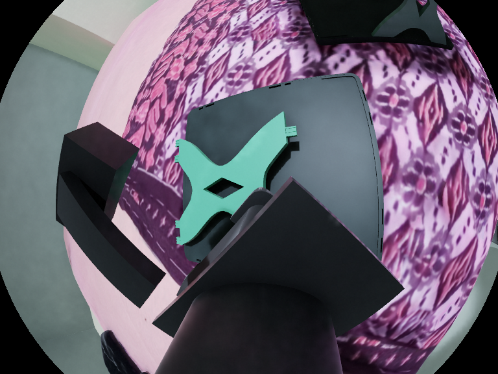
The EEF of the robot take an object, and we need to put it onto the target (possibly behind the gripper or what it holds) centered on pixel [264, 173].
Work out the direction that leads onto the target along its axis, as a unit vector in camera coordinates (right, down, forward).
[0.42, 0.08, 0.90]
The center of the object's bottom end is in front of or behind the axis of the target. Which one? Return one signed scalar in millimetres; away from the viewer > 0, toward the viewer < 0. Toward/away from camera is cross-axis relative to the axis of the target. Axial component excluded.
+28.5
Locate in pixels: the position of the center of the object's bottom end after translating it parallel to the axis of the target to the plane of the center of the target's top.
[234, 189]
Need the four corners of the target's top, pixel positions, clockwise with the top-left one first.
[187, 111], [357, 71], [379, 278], [184, 259]
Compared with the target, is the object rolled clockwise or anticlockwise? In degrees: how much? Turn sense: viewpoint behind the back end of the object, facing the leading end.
clockwise, 0.1°
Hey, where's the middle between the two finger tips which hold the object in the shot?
[269, 224]
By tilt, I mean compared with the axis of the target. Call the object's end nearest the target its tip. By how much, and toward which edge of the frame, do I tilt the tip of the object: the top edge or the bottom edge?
2.6° toward the bottom edge
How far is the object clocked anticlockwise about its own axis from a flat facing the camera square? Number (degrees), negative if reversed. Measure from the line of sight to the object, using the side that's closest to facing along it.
+6.0
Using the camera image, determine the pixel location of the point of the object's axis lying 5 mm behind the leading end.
[223, 188]
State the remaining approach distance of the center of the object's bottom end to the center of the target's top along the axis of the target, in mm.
Unclear at this size: about 4 to 23 mm. A closer look would help.
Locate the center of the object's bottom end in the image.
[226, 188]
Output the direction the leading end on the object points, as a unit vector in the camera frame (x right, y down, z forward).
[0.45, 0.04, 0.89]
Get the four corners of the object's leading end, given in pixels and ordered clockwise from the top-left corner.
[178, 141], [294, 112], [302, 259], [179, 243]
